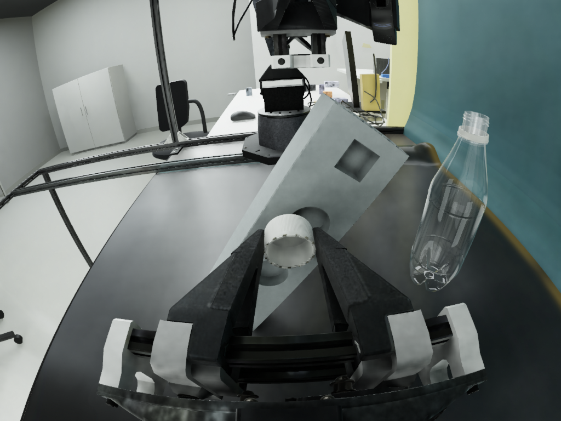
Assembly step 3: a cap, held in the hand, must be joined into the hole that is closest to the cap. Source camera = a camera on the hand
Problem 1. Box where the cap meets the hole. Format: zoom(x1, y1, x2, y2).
zoom(220, 110, 380, 270)
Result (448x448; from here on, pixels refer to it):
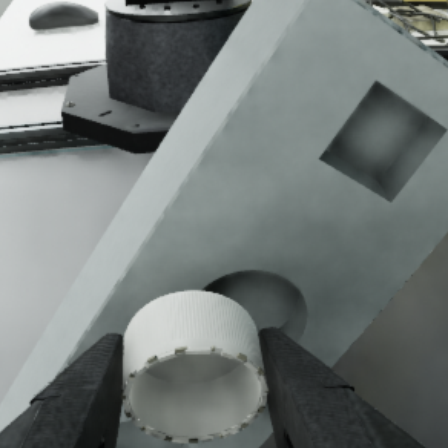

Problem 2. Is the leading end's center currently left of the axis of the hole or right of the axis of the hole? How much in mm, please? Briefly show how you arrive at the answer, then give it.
Leading end at (190, 337), hole at (247, 322)
Gap along the axis ≈ 16.3 mm
Pushed straight in, it lands at (185, 295)
Its miss has a component of 56.3 px left
Scale that way ≈ 4.08 px/mm
Offset = 56.3 / 4.08 = 13.8 mm
Final answer: 13.8 mm left

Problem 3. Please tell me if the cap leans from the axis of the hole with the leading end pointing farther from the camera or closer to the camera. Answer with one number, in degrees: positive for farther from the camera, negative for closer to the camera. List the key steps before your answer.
If it were straight, the cap would be seen about 38° from end-on
It's seen about 46° from end-on
Its tail end leans 46 - 38 = 8° farther from the camera, so its leading end points closer to the camera
Final answer: -8

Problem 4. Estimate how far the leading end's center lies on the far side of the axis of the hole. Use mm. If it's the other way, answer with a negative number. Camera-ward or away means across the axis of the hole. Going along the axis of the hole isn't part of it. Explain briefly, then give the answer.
Leading end at (190, 337), hole at (247, 322)
Gap along the axis ≈ 16.3 mm
Pushed straight in, it lands at (185, 295)
Its miss has a component of 37.0 px closer to the camera
Scale that way ≈ 3.28 px/mm
Offset = 37.0 / 3.28 = 11.3 mm
Final answer: -11.3

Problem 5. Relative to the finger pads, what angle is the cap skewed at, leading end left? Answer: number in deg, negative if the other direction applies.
+2

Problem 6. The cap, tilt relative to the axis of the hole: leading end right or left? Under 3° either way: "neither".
neither

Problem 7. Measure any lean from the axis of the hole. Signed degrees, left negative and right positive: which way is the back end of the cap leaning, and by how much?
-2°

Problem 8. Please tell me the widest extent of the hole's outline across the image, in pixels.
123

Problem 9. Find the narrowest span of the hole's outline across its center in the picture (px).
97

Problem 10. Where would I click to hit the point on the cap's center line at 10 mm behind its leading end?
(193, 370)

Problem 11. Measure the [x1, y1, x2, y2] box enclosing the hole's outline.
[185, 270, 307, 368]

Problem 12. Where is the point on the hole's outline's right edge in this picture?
(307, 311)

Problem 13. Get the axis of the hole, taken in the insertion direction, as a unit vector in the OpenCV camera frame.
[-0.05, -0.56, 0.83]

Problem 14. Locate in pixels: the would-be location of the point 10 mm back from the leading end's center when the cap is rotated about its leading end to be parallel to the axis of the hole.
(193, 366)
